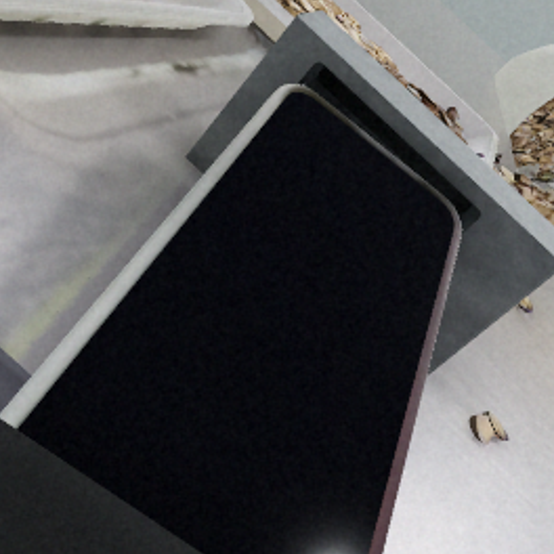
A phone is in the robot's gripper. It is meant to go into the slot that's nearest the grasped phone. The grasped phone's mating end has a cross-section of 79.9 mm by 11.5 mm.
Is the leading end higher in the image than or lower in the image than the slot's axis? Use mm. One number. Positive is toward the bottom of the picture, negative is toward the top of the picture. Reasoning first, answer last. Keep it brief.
Leading end at (374, 152), slot at (387, 149)
Gap along the axis ≈ 10.8 mm
Pushed straight in, it lands at (381, 144)
Its miss has a component of 5.0 px toward the top of the picture
Scale that way ≈ 2.6 px/mm
Offset = 5.0 / 2.6 = 1.9 mm
=> -1.9

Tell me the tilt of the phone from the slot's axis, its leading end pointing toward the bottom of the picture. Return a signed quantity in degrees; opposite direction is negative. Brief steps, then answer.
Leading end at (374, 152)
50 mm back along its center line: (324, 252)
If it were straight, that would be at (332, 203)
The difference has a component of 54.0 px toward the bottom of the picture
At about 3.32 px/mm, that's 54.0 / 3.32 = 16.3 mm
Its tail end leans asin(16.3 / 50) = 19° that way, so its leading end points toward the top of the picture
=> -19

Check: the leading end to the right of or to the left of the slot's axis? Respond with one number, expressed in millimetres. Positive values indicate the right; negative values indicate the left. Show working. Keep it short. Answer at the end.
Leading end at (374, 152), slot at (387, 149)
Gap along the axis ≈ 10.8 mm
Pushed straight in, it lands at (381, 144)
Its miss has a component of 6.6 px to the left
Scale that way ≈ 2.66 px/mm
Offset = 6.6 / 2.66 = 2.5 mm
=> -2.5
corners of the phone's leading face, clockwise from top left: (306, 81), (457, 203), (437, 218), (290, 100)
